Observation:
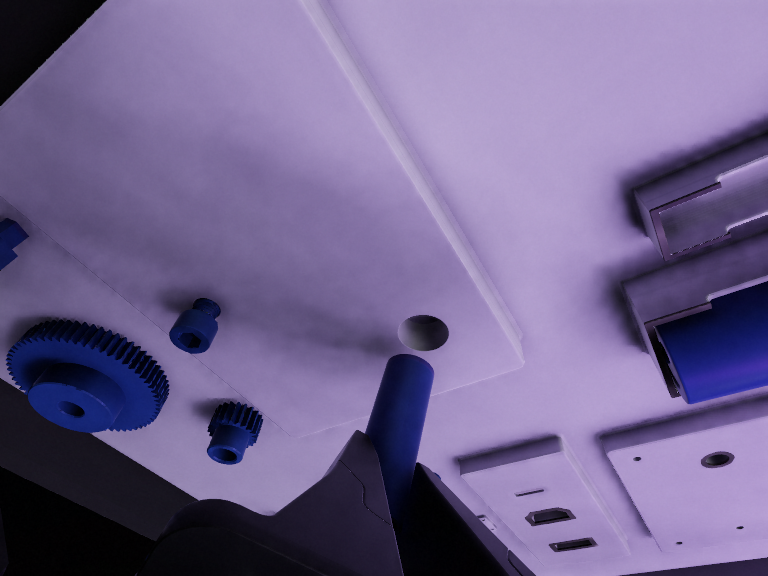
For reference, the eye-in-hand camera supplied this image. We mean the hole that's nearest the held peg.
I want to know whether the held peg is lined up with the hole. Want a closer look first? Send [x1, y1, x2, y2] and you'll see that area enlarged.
[270, 290, 540, 560]
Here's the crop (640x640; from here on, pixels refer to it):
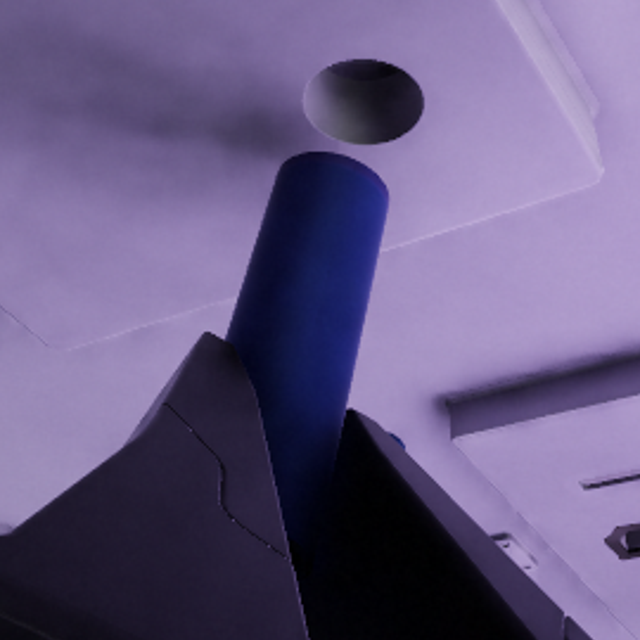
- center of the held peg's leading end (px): (333, 188)
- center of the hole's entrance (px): (363, 104)
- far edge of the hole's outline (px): (361, 145)
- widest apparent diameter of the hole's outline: 119 px
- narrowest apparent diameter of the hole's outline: 85 px
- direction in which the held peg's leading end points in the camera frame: [0.25, -0.64, 0.73]
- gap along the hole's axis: 10.2 mm
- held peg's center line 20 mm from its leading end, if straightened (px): (328, 312)
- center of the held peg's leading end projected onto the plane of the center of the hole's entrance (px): (335, 134)
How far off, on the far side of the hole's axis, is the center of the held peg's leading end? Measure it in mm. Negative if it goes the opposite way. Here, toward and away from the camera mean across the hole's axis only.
6.3
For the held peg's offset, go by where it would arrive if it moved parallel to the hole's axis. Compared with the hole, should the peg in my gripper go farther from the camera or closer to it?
It should go closer to the camera.
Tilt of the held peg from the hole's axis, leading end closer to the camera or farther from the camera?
closer
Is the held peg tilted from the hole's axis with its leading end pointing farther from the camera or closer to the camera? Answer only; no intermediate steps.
closer
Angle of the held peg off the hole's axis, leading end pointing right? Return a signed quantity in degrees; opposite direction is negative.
10
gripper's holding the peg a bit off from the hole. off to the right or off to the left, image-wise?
to the left
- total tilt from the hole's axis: 10 deg
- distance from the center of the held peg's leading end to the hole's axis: 7.4 mm
